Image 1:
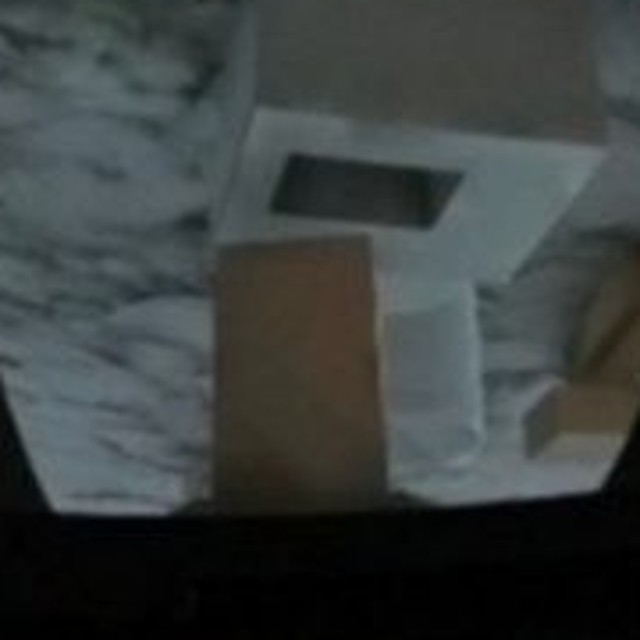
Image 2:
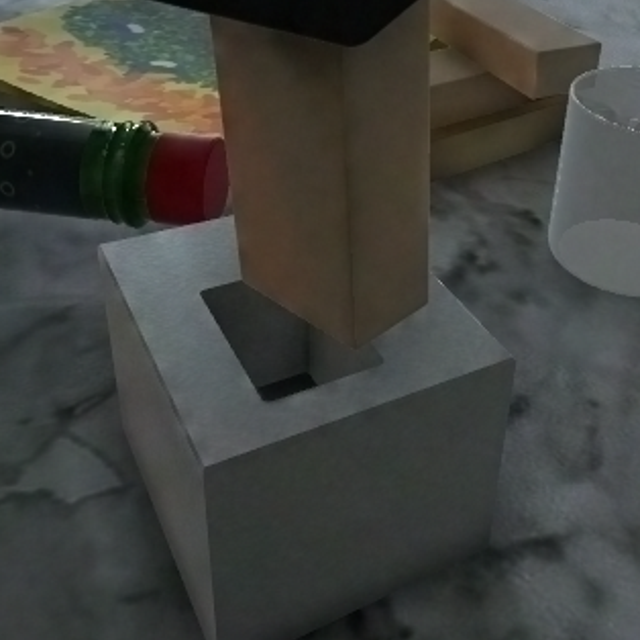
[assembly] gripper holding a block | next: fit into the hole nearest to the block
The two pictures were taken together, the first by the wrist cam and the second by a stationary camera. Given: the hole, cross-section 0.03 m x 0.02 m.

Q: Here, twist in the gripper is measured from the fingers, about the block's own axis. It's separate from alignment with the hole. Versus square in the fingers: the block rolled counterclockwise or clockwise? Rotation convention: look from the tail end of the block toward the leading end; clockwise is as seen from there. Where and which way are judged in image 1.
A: Counterclockwise
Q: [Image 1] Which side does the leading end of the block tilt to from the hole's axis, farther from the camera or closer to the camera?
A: Farther
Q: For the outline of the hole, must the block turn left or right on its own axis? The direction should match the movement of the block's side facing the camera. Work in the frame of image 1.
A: Right
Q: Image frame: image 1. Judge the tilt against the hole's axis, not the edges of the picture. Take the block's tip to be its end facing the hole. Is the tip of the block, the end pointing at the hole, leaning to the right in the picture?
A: No
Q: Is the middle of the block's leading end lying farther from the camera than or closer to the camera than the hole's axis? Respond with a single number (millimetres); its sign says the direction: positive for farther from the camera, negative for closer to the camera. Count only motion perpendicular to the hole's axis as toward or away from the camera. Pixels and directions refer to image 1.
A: 0.3
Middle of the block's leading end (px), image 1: (297,260)
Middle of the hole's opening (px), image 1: (364,194)
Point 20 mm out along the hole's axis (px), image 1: (365,299)
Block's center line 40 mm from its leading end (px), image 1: (303,489)
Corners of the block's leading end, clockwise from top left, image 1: (214,242), (371,230), (375,275), (228,286)
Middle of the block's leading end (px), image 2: (333,293)
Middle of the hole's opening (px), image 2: (288,325)
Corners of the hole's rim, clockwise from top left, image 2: (198,291), (308,262), (387,363), (264,403)
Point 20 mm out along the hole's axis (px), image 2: (287,219)
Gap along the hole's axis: 12.6 mm
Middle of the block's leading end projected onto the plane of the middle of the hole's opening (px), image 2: (332,360)
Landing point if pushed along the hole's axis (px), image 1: (299,195)
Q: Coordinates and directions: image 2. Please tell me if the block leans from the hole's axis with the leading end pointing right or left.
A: Right
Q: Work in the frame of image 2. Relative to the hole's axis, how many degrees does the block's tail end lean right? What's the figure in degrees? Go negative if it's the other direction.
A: -4
